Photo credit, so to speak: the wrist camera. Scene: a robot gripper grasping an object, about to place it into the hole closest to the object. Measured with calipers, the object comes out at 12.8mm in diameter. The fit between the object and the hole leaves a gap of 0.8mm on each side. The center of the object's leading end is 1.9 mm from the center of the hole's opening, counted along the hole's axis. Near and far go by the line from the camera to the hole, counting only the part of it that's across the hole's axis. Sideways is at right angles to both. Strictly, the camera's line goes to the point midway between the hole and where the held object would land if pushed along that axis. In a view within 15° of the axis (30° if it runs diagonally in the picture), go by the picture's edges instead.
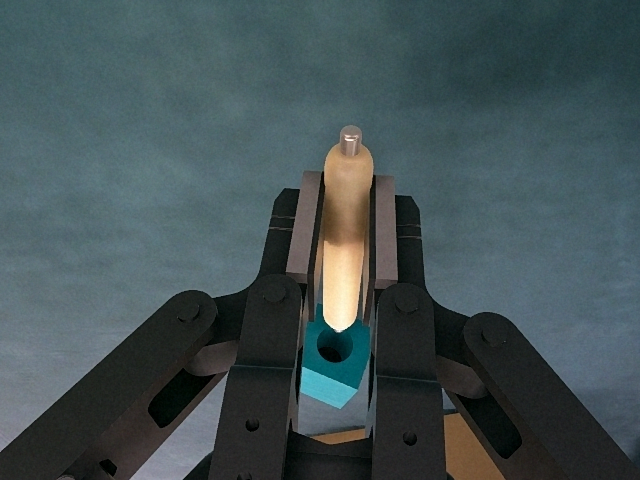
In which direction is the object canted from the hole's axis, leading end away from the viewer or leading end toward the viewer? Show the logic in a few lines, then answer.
Leading end at (338, 329)
50 mm back along its center line: (343, 252)
If it were straight, that would be at (358, 285)
The difference has a component of 26.0 px away from the viewer
At about 2.94 px/mm, that's 26.0 / 2.94 = 8.8 mm
Its rear end leans asin(8.8 / 50) = 10° that way, so its leading end points toward the viewer
=> Toward
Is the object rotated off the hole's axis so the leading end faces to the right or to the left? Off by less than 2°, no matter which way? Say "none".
Right
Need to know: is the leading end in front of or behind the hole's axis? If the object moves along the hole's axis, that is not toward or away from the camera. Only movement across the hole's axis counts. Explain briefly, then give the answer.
Leading end at (338, 329), hole at (334, 344)
Gap along the axis ≈ 1.9 mm
Pushed straight in, it lands at (338, 330)
Its miss has a component of 13.9 px away from the viewer
Scale that way ≈ 2.46 px/mm
Offset = 13.9 / 2.46 = 5.7 mm
=> Behind
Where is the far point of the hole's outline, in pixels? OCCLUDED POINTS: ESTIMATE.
(342, 328)
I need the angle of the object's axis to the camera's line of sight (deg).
29
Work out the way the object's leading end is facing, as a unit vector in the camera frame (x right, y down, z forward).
[0.00, 0.63, 0.78]
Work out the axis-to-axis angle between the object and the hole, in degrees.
14
